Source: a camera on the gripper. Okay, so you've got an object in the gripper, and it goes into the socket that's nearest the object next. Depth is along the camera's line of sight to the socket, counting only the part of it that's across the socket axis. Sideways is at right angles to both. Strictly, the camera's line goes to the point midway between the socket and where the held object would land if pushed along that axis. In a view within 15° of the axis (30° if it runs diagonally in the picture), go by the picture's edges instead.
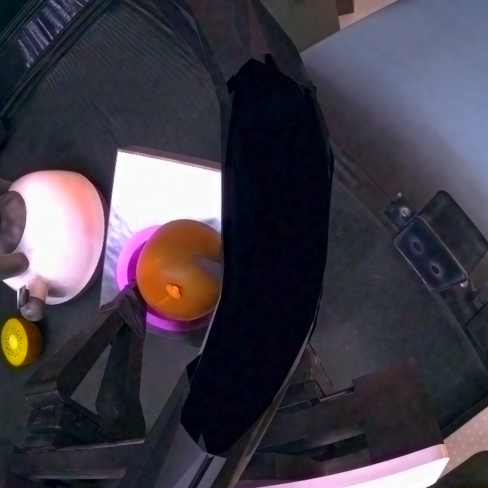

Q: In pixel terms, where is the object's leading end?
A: [189, 262]

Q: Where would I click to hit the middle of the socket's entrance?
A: [172, 281]

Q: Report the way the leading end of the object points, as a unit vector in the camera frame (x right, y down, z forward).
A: [0.25, -0.34, 0.91]

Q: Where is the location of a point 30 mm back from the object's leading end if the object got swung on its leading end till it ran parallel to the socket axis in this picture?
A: [175, 288]

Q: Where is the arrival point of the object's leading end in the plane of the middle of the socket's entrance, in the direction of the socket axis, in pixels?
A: [190, 262]

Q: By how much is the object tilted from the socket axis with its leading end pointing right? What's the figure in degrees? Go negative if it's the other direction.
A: 0

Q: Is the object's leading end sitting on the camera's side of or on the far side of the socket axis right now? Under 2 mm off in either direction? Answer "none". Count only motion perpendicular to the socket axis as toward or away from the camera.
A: camera's side

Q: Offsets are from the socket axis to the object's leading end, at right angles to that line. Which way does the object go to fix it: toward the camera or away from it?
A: Away from the camera, 14.6 mm.

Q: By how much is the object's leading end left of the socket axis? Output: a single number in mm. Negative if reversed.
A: -3.0

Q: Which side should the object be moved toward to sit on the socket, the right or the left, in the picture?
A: left
